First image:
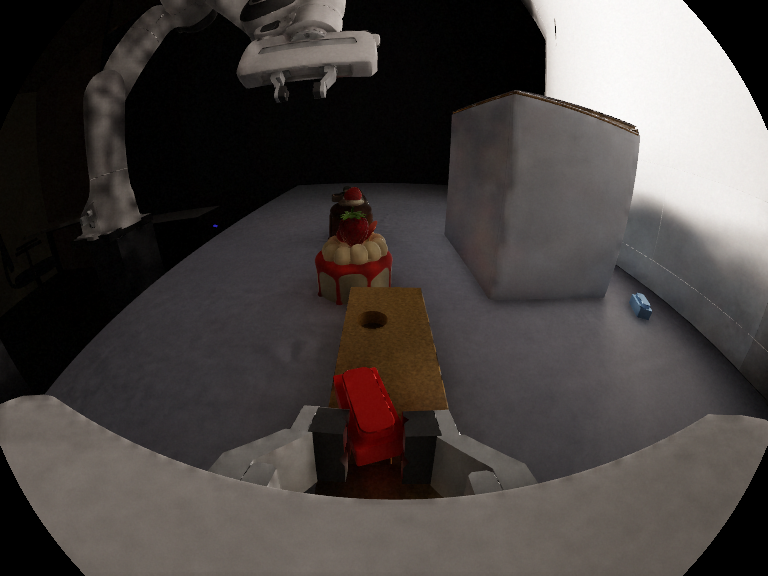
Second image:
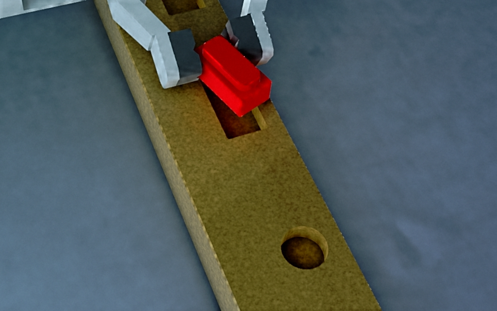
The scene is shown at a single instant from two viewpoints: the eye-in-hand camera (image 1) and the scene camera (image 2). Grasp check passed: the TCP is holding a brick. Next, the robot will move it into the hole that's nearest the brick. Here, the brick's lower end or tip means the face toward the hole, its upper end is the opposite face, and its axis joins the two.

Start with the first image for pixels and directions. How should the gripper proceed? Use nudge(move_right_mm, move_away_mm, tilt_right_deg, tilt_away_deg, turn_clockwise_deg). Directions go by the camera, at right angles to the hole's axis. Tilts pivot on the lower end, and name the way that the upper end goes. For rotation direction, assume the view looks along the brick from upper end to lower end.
nudge(-0.3, 3.9, 0, 1, 19)
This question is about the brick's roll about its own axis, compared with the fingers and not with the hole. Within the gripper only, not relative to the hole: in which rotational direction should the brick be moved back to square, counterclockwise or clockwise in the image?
Clockwise
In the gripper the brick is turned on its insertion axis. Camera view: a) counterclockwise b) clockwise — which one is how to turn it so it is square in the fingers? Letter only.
b
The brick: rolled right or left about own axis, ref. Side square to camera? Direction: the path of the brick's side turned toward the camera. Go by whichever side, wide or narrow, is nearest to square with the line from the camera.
right
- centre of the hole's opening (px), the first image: [366, 425]
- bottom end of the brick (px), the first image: [367, 422]
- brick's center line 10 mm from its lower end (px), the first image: [366, 404]
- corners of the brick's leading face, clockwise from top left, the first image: [335, 393], [376, 384], [406, 453], [357, 466]
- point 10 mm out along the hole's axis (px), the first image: [366, 410]
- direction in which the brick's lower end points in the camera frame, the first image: [-0.01, 0.88, 0.48]
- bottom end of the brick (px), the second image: [229, 83]
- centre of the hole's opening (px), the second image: [232, 102]
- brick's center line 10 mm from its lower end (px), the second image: [230, 66]
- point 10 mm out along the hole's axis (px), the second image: [234, 87]
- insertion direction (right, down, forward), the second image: [-0.09, 0.55, 0.83]
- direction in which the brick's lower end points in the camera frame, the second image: [-0.08, 0.56, 0.82]
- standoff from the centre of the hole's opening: 8.2 mm
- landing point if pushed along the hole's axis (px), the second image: [227, 95]
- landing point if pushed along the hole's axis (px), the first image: [368, 434]
